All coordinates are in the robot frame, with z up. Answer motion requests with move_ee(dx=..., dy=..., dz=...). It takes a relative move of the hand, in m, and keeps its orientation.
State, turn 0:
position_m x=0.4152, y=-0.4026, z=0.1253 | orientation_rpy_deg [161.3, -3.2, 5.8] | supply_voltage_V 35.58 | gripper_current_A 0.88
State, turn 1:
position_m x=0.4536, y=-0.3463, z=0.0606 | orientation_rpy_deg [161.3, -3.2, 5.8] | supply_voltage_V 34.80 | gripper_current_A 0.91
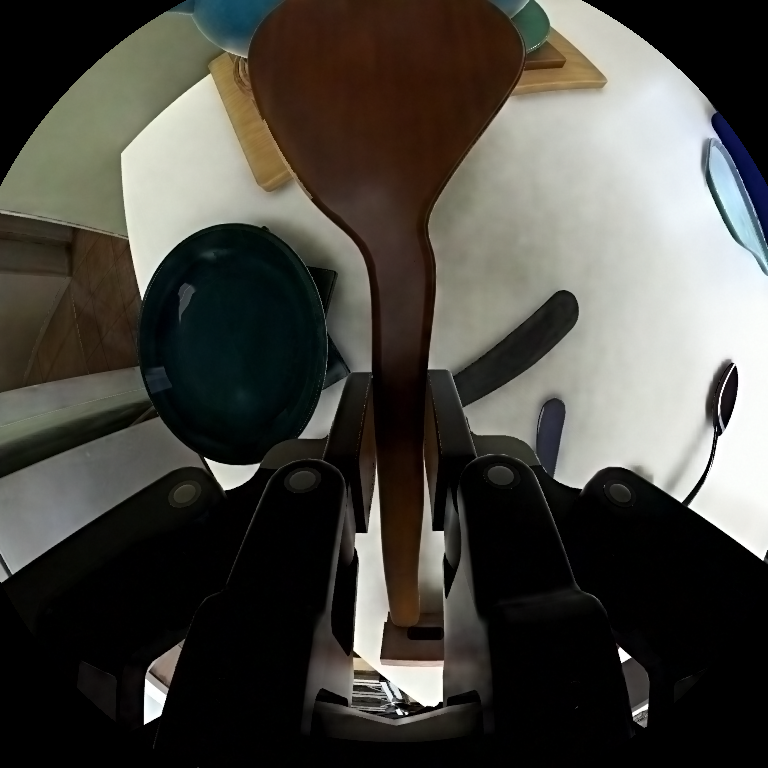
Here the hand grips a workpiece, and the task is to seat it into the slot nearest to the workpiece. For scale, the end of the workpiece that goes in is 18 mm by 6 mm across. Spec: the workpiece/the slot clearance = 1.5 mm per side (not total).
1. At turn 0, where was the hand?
x=0.4152, y=-0.4026, z=0.1253
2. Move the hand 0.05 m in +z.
move_ee(dx=0.0000, dy=0.0000, dz=0.0500)
